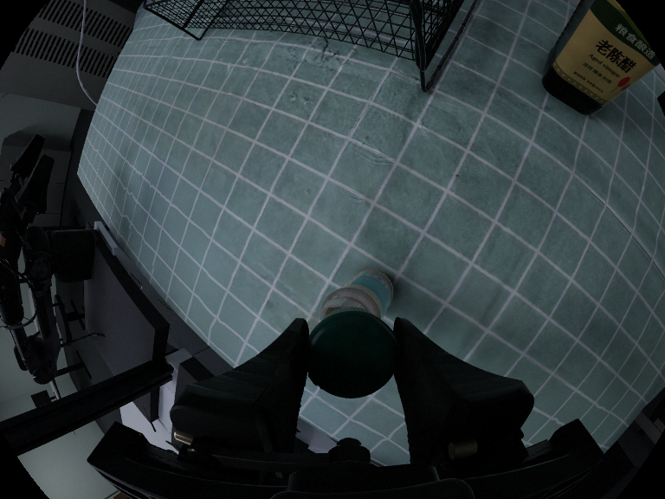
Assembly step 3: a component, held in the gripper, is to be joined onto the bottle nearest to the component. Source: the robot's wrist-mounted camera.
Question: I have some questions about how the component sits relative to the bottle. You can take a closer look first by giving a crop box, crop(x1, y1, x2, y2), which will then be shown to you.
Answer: crop(290, 240, 450, 400)
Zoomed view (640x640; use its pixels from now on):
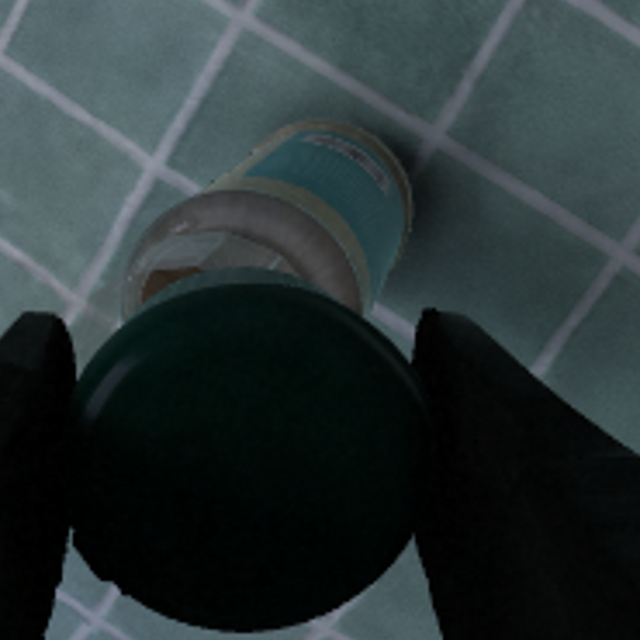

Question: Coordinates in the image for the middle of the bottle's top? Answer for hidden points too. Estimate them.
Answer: (185, 374)

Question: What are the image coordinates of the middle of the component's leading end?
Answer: (241, 405)

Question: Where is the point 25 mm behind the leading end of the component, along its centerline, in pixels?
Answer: (241, 488)

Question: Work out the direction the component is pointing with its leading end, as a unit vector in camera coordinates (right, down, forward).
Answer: [0.07, 0.03, 1.00]

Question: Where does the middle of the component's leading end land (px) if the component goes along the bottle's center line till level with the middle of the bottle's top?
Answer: (258, 379)

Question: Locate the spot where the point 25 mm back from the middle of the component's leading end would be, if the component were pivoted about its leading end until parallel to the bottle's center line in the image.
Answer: (172, 507)

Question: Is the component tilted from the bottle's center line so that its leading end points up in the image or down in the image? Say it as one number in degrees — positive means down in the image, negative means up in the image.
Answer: 6

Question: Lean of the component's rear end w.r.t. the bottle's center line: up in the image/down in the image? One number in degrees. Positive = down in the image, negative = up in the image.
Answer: -6

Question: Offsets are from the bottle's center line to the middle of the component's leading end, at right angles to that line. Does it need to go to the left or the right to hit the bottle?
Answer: left

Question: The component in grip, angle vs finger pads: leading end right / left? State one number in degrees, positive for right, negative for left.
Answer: 1

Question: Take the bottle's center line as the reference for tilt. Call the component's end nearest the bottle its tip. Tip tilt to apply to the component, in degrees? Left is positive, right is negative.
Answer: -15°

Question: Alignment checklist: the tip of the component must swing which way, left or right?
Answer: right

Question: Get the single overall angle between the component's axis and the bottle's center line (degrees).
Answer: 16°
